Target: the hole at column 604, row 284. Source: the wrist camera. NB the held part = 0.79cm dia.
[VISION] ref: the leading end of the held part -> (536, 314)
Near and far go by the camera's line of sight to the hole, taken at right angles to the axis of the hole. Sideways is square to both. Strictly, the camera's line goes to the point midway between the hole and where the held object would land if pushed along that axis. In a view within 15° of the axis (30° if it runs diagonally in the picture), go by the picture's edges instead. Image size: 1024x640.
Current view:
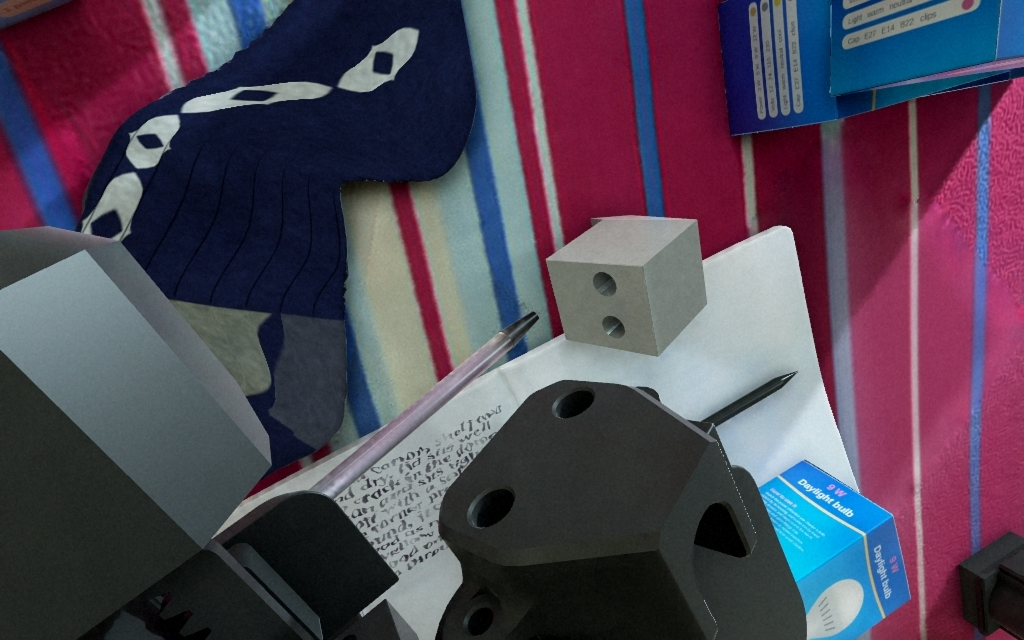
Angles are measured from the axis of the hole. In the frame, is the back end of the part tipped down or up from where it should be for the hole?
down
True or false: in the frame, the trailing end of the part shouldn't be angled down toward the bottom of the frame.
True
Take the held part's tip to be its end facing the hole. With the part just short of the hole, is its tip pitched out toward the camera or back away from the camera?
Out toward the camera
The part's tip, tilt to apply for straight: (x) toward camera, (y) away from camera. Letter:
y
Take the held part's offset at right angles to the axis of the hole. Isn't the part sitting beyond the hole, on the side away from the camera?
Yes
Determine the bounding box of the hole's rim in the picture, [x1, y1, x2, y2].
[593, 271, 616, 296]
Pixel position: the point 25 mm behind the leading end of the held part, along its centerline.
(490, 352)
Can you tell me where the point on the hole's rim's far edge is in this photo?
(596, 290)
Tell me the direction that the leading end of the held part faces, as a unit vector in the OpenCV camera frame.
[0.70, -0.57, 0.42]
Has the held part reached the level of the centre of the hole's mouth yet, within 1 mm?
no
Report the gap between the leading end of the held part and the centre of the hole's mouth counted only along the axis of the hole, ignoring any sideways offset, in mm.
37
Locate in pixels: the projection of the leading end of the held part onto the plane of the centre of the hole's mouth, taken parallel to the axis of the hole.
(590, 272)
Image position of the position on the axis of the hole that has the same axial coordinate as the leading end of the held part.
(552, 327)
